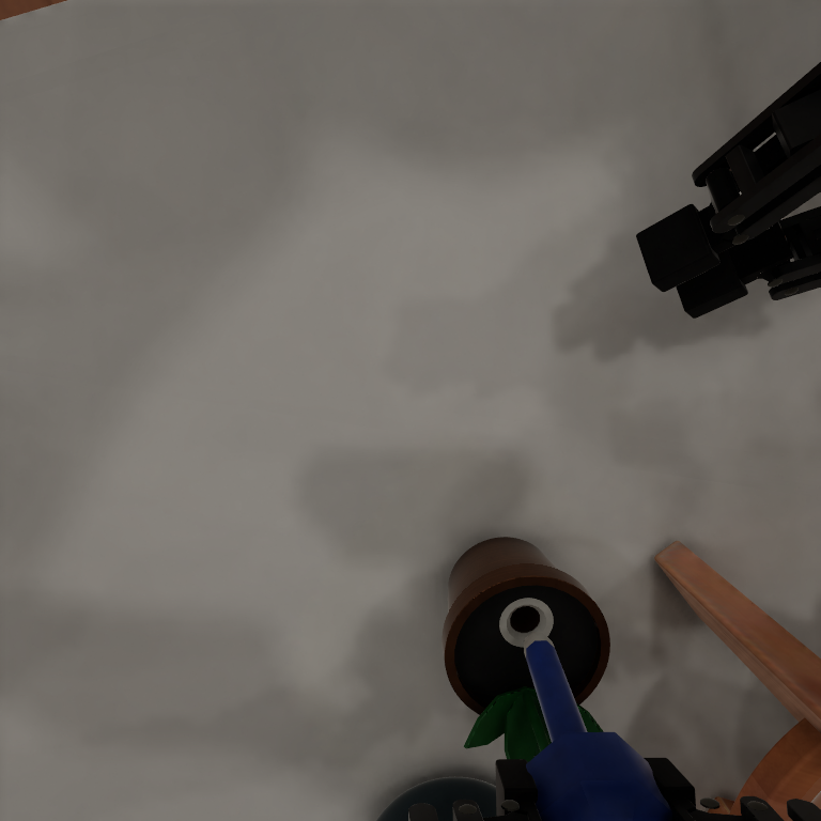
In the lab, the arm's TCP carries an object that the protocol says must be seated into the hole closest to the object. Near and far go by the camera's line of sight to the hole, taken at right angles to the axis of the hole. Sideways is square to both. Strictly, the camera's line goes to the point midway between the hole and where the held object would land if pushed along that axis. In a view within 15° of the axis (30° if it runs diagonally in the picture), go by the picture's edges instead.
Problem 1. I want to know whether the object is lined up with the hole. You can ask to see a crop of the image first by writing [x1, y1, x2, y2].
[440, 540, 620, 720]
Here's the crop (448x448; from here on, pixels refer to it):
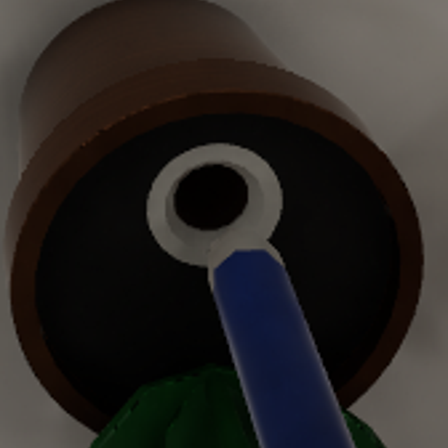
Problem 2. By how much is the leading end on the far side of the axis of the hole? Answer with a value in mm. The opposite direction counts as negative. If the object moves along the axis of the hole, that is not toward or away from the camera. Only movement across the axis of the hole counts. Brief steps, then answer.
Leading end at (239, 253), hole at (214, 205)
Gap along the axis ≈ 24.2 mm
Pushed straight in, it lands at (201, 167)
Its miss has a component of 40.2 px toward the camera
Scale that way ≈ 5.54 px/mm
Offset = 40.2 / 5.54 = 7.3 mm
Answer: -7.3
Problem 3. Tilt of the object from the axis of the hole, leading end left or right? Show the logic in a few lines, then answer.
Leading end at (239, 253)
30 mm back along its center line: (286, 387)
If it were straight, that would be at (297, 386)
The difference has a component of 10.9 px left
At about 7.86 px/mm, that's 10.9 / 7.86 = 1.4 mm
Its back end leans asin(1.4 / 30) = 3° that way, so its leading end points right
Answer: right
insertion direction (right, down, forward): [-0.06, -0.22, 0.97]
